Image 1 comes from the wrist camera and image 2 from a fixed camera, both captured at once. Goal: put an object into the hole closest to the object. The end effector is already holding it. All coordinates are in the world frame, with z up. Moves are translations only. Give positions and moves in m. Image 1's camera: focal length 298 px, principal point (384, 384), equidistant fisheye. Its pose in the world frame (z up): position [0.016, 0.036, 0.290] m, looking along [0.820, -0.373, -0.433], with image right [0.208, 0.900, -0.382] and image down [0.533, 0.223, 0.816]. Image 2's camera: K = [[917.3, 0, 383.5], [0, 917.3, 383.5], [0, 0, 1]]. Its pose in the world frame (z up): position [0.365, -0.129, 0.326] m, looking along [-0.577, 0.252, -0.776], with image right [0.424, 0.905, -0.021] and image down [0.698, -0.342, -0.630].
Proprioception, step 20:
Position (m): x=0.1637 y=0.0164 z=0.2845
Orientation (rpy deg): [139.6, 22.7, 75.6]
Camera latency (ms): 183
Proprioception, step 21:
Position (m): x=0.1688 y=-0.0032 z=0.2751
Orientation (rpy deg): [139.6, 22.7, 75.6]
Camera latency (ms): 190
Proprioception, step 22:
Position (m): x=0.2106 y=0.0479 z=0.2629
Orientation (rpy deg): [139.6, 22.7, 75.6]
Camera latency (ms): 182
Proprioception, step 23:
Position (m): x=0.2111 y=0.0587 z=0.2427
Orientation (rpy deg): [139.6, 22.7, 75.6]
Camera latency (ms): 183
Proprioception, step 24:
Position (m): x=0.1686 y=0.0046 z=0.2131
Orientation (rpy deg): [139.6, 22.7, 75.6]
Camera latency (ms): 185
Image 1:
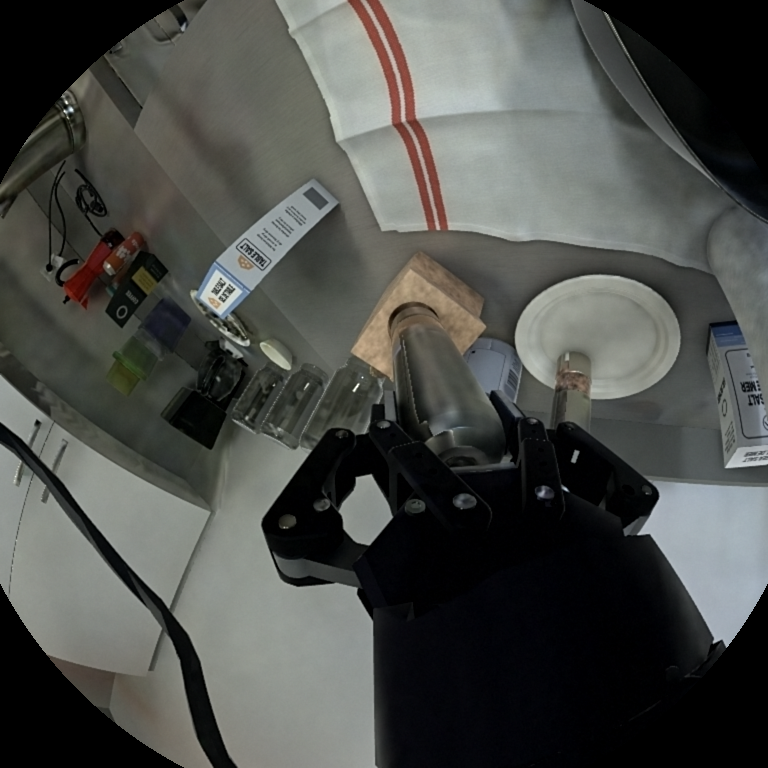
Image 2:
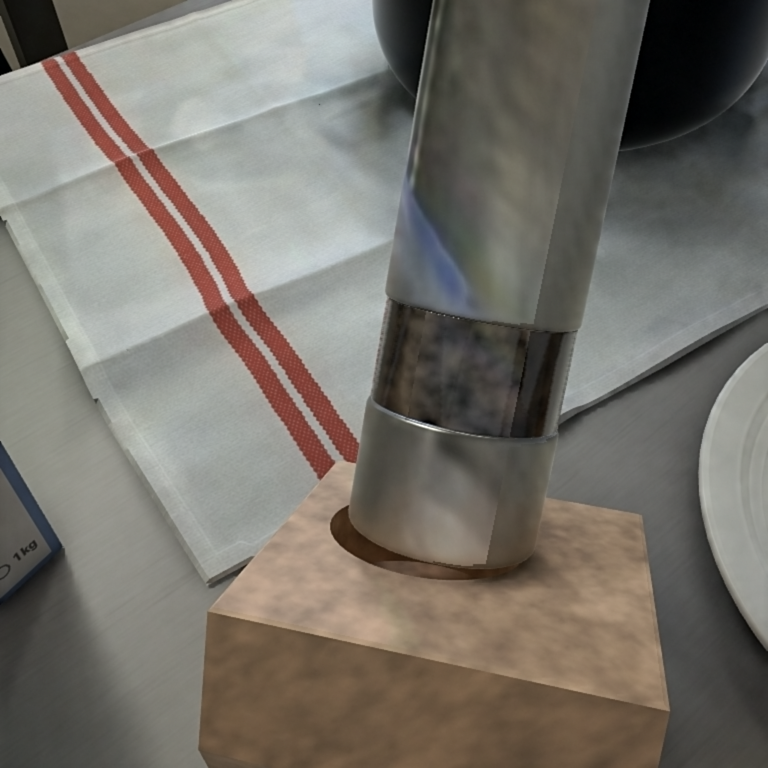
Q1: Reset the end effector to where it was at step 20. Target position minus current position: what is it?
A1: x=-0.0049 y=0.0118 z=0.0714
